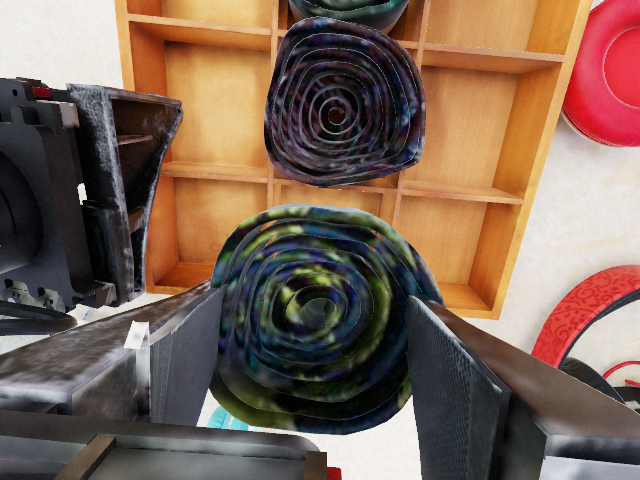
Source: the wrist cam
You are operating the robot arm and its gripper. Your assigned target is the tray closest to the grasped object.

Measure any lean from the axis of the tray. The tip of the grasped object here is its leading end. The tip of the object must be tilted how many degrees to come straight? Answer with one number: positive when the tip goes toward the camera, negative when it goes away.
+11.0°

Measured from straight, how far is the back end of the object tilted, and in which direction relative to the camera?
11.0°, toward the camera

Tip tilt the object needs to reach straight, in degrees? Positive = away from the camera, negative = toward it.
-11.0°

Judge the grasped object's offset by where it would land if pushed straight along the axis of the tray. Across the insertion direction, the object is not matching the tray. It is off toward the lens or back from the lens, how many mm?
Toward the lens, 2.5 mm.

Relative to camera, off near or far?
Near

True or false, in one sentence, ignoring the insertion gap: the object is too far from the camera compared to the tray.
False, it is not too far from the camera.

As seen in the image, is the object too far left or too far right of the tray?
Too far left

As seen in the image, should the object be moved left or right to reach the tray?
Right

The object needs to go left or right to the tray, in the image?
Right
